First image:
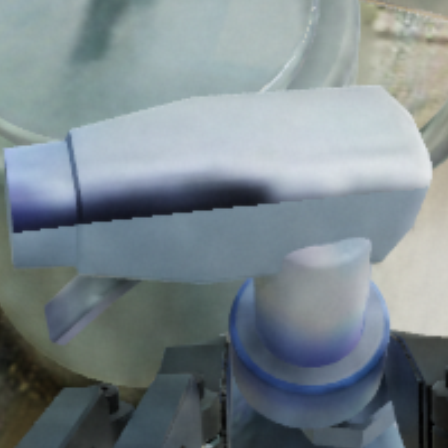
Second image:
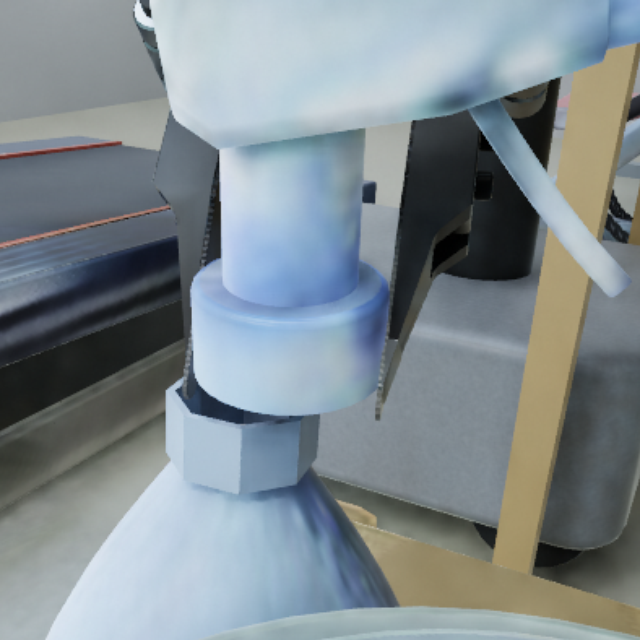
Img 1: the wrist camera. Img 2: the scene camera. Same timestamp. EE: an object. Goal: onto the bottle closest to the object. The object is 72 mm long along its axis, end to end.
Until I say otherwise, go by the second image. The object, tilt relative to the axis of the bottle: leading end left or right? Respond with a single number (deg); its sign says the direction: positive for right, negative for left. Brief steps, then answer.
Leading end at (289, 365)
50 mm back along its center line: (293, 64)
If it were straight, that would be at (305, 60)
The difference has a component of 12.6 px left
At about 6.75 px/mm, that's 12.6 / 6.75 = 1.9 mm
Its top leans asin(1.9 / 50) = 2° that way, so its leading end points right
Final answer: 2

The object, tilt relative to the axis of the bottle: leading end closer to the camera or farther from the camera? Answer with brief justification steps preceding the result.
If it were straight, the object would be seen about 67° from end-on
It's seen about 62° from end-on
Its top leans 67 - 62 = 5° closer to the camera, so its leading end points farther from the camera
Final answer: Farther

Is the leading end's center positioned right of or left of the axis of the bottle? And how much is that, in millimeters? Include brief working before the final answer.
Leading end at (289, 365), bottle at (243, 393)
Gap along the axis ≈ 6.7 mm
Pushed straight on, it lands at (287, 401)
Its miss has a component of 43.5 px right
Scale that way ≈ 5.75 px/mm
Offset = 43.5 / 5.75 = 7.6 mm
Final answer: Right, 7.6 mm

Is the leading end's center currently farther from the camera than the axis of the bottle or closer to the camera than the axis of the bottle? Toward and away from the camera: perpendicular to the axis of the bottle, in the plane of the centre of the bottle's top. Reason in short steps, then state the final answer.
The second image: leading end at (289, 365), bottle at (243, 393)
The first image: leading end at (307, 357), bottle at (344, 371)
Let g be the gap along the axis, d the offset away from the second image's camera, and s the offset to the right in the second image
s ≈ 7.6 mm
In the second image it looks 4.9 mm out along the axis: 0.9 g + 0.43 d - 0.01 s = 4.9
In the first image it looks 2.1 mm out along the axis: 0.39 g - 0.86 d - 0.34 s = 2.1
Solving: g = 6.7 mm, d = -2.4 mm
Final answer: Closer
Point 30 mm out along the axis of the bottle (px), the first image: (350, 310)
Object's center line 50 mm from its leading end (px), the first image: (315, 217)
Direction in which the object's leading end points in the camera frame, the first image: [-0.02, 0.63, 0.77]
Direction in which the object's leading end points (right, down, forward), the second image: [-0.01, 0.90, 0.43]
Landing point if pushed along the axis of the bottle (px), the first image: (307, 369)
